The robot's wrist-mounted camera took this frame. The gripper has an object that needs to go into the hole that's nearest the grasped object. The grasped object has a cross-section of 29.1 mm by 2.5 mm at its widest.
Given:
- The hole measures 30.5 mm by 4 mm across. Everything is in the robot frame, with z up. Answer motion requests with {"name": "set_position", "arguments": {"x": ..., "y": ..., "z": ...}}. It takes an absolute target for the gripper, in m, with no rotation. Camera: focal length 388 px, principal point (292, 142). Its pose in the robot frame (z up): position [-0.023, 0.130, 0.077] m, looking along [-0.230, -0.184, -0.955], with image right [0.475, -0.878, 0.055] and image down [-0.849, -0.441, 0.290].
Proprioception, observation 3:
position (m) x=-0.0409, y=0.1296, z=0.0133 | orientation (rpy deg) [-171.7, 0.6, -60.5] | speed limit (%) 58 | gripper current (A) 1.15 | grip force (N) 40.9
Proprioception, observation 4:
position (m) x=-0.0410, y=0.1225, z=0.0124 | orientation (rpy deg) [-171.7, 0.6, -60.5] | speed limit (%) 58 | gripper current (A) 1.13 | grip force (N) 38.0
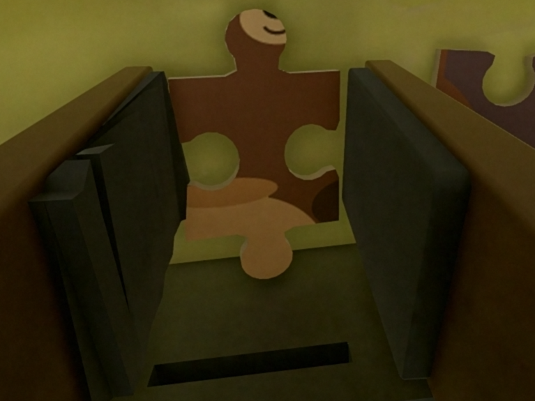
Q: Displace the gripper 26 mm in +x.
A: {"name": "set_position", "arguments": {"x": -0.0150, "y": 0.1225, "z": 0.0124}}
